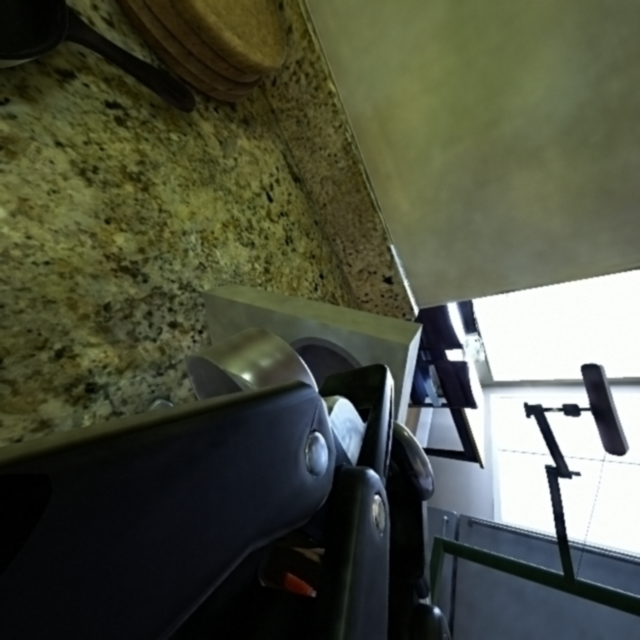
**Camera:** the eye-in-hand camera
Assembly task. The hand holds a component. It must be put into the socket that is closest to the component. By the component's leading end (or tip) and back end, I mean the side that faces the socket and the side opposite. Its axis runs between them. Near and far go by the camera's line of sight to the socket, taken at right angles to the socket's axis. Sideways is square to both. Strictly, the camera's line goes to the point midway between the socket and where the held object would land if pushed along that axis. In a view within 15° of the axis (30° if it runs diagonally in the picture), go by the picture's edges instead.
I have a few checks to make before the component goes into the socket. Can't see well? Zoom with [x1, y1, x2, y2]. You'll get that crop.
[160, 190, 490, 520]
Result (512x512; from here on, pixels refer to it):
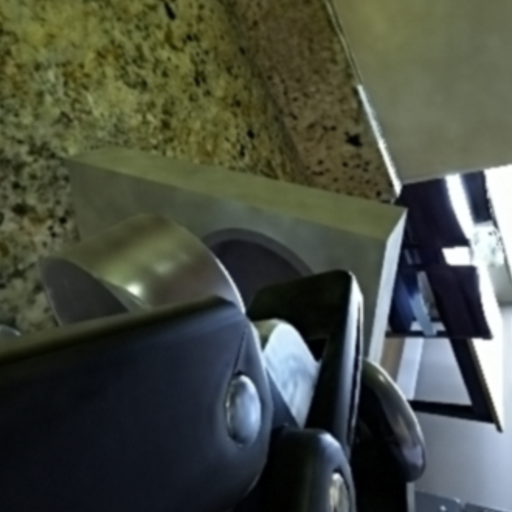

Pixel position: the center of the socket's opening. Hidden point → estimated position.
[253, 308]

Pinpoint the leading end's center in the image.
[182, 287]

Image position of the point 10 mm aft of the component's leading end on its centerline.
[163, 302]

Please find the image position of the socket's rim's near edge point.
[298, 271]

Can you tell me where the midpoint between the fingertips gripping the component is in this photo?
[334, 350]

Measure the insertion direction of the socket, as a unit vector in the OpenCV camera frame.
[0.52, -0.34, 0.78]

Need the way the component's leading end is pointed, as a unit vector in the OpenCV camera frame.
[0.59, -0.45, 0.67]

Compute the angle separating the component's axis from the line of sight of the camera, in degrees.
62°

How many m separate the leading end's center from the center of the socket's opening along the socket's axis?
0.0363 m

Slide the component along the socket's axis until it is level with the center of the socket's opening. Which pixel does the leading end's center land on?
[233, 246]

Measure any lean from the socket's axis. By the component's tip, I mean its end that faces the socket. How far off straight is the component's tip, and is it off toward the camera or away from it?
10°, toward the camera

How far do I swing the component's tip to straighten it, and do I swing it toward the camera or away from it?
10°, away from the camera

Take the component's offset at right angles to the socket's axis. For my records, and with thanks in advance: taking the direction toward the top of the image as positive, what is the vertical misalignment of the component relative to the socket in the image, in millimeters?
+26.9 mm

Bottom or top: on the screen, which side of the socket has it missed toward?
top

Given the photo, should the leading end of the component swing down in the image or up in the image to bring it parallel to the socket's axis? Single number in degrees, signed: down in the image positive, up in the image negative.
+1
